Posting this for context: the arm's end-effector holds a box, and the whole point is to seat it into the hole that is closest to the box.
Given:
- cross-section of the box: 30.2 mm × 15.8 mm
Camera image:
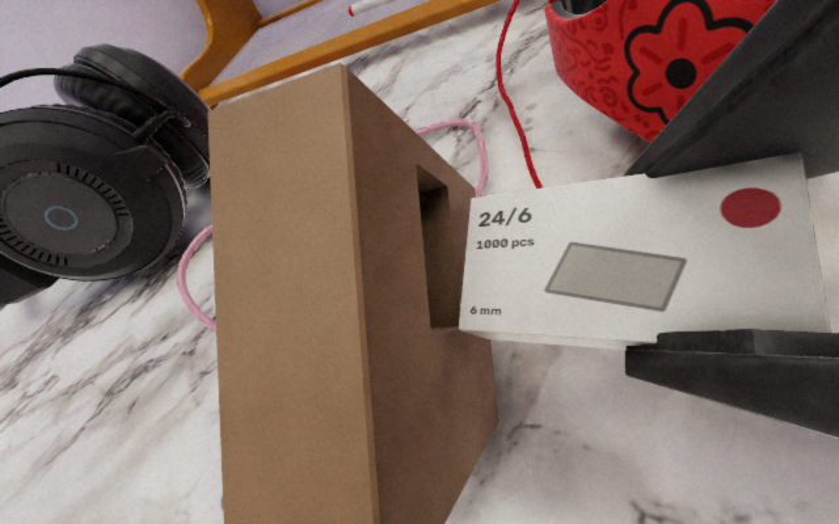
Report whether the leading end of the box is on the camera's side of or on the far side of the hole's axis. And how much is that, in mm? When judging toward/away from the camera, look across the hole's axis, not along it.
9.4 mm to the far side
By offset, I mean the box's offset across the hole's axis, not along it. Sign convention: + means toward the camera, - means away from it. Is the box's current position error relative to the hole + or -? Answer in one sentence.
The error is -.
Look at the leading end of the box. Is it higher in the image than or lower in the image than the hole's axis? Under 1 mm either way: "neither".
Lower
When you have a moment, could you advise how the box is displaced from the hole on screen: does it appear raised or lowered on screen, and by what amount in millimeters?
Lowered, 4.9 mm
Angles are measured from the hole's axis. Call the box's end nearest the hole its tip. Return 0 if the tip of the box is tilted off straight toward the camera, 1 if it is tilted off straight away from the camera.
1
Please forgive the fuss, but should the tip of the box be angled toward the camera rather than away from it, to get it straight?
Yes
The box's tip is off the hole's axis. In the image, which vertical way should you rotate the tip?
Down
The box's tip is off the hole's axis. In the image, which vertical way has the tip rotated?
Up
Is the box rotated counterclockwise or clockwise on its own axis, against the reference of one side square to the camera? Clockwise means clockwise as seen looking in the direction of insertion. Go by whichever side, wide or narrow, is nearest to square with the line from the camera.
Clockwise
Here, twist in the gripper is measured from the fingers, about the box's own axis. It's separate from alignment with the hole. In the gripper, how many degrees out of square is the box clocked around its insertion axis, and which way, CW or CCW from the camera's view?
2.4° CW
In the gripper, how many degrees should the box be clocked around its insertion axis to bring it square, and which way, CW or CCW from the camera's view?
2.4° CCW
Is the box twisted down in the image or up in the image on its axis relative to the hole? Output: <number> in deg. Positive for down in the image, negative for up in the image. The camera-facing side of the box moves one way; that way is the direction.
-14.8
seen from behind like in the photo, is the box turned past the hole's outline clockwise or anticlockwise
clockwise
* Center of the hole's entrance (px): (440, 252)
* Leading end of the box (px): (478, 270)
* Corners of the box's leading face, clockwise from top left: (470, 197), (495, 223), (486, 339), (457, 329)
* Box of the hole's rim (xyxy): [415, 162, 461, 339]
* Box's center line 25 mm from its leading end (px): (594, 267)
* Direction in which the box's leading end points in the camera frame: [-0.84, 0.04, 0.54]
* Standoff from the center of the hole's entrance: 5.7 mm
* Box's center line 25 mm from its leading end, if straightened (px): (595, 257)
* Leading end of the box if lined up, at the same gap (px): (465, 249)
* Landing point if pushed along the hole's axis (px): (455, 272)
